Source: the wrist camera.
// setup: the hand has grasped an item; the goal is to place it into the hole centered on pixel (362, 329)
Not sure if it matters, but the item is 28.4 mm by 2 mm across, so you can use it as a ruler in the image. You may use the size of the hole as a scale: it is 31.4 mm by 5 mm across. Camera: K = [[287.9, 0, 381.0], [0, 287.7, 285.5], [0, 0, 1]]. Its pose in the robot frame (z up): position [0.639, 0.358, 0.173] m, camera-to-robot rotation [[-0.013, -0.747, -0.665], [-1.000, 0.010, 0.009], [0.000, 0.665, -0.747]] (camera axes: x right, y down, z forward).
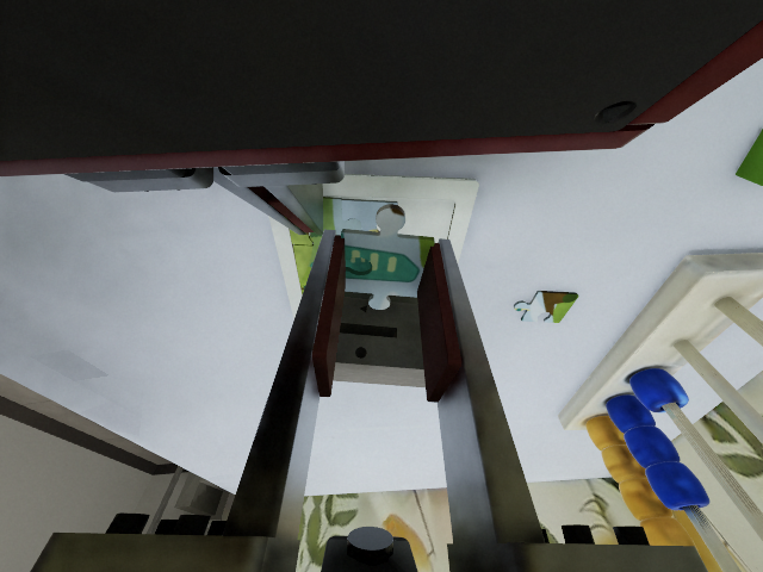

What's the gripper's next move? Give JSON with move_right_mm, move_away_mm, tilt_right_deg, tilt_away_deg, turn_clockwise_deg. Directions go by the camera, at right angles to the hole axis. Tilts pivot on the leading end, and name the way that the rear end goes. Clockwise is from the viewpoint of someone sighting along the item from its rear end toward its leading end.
{"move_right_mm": -4.6, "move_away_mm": -2.5, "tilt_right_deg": 4, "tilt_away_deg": -5, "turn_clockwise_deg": -1}
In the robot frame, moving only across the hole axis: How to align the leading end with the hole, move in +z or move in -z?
+z
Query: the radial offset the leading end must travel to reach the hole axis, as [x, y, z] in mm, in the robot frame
[0.3, 4.9, 1.8]
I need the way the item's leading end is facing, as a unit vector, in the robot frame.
[-0.98, 0.10, -0.16]
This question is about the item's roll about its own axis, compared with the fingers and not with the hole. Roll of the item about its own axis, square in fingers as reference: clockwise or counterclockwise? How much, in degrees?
1° clockwise
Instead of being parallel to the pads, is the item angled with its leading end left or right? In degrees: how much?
0°
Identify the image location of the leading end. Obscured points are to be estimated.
(378, 307)
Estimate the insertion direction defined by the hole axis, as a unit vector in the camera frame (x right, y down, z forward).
[-0.13, 0.54, 0.83]
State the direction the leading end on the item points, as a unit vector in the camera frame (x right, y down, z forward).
[-0.09, 0.63, 0.77]
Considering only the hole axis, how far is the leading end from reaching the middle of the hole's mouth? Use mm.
18.3 mm
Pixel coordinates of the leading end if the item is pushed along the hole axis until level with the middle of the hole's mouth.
(373, 327)
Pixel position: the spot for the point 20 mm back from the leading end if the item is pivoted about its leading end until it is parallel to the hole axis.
(385, 280)
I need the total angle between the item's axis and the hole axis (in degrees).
6
